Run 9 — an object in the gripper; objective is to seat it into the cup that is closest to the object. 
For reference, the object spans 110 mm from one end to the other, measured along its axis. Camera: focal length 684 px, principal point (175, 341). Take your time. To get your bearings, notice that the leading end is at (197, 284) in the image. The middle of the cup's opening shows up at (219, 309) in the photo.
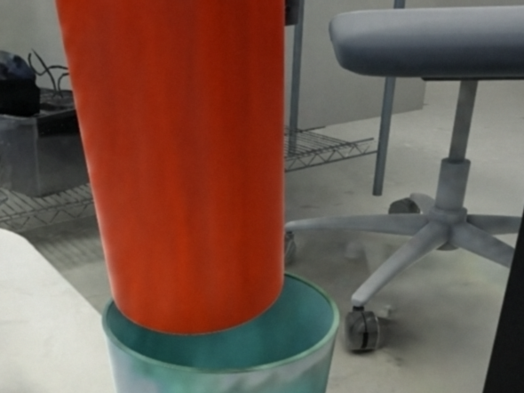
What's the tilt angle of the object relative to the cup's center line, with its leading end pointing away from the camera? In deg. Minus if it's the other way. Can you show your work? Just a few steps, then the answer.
If it were straight, the object would be seen about 65° from end-on
It's seen about 57° from end-on
Its tail end leans 65 - 57 = 8° towards the camera, so its leading end points away from the camera
So: 8
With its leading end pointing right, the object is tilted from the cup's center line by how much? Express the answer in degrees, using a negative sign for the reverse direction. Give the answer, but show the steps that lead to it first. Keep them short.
Leading end at (197, 284)
50 mm back along its center line: (171, 15)
If it were straight, that would be at (191, 6)
The difference has a component of 18.6 px left
At about 6.28 px/mm, that's 18.6 / 6.28 = 3.0 mm
Its tail end leans asin(3.0 / 50) = 3° that way, so its leading end points right
So: 3
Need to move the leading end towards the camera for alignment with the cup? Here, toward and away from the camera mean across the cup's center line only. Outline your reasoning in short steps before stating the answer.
Leading end at (197, 284), cup at (219, 309)
Gap along the axis ≈ 4.6 mm
Pushed straight in, it lands at (197, 305)
Its miss has a component of 3.9 px away from the camera
Scale that way ≈ 2.23 px/mm
Offset = 3.9 / 2.23 = 1.7 mm
So: yes
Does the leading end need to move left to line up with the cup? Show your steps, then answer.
Leading end at (197, 284), cup at (219, 309)
Gap along the axis ≈ 4.6 mm
Pushed straight in, it lands at (197, 305)
Its miss has a component of 21.1 px left
Scale that way ≈ 4.96 px/mm
Offset = 21.1 / 4.96 = 4.3 mm
So: no
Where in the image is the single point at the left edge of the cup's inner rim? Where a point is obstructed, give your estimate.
(107, 310)
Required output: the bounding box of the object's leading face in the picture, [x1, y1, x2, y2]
[112, 241, 283, 337]
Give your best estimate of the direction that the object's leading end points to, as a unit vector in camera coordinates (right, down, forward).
[0.10, 0.78, 0.61]
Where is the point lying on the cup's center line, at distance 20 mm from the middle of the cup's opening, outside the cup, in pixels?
(218, 212)
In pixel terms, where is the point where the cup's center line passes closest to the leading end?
(218, 288)
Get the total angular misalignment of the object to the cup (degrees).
9
